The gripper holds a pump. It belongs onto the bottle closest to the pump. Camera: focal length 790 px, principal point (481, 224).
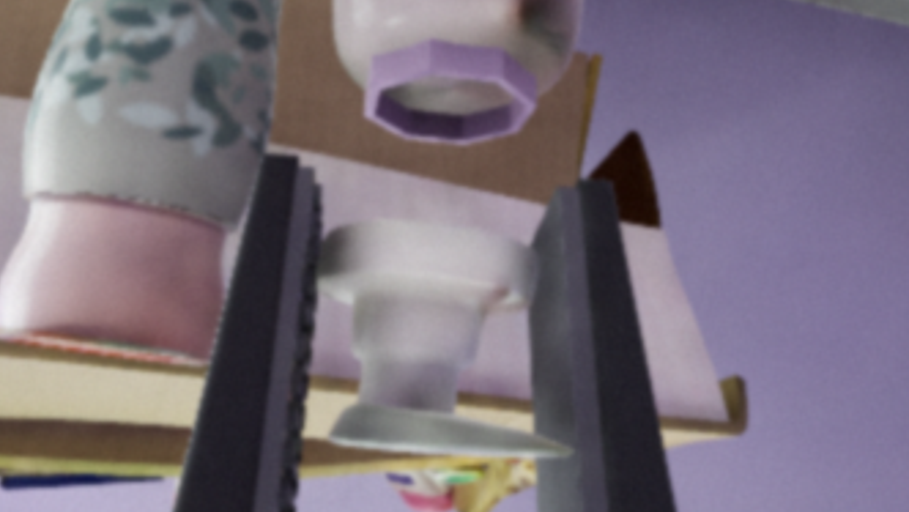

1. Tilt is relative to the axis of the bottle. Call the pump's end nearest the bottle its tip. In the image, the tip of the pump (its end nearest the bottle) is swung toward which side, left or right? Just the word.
right
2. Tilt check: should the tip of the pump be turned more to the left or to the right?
left
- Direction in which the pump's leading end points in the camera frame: [0.08, -0.95, 0.29]
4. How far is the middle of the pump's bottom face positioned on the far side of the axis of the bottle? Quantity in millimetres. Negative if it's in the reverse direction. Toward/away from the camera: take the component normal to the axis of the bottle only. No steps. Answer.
0.5
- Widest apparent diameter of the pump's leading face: 217 px
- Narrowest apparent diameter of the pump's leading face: 56 px
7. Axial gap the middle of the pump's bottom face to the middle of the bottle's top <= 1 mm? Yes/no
No
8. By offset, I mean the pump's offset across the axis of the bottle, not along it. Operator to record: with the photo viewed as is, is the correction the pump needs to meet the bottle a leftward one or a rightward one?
Rightward
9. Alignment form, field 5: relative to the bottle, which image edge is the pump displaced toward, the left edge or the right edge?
Left edge
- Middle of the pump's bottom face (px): (432, 247)
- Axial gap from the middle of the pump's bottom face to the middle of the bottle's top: 21.2 mm
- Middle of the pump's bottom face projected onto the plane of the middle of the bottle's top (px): (438, 113)
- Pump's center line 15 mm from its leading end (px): (422, 352)
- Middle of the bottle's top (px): (449, 112)
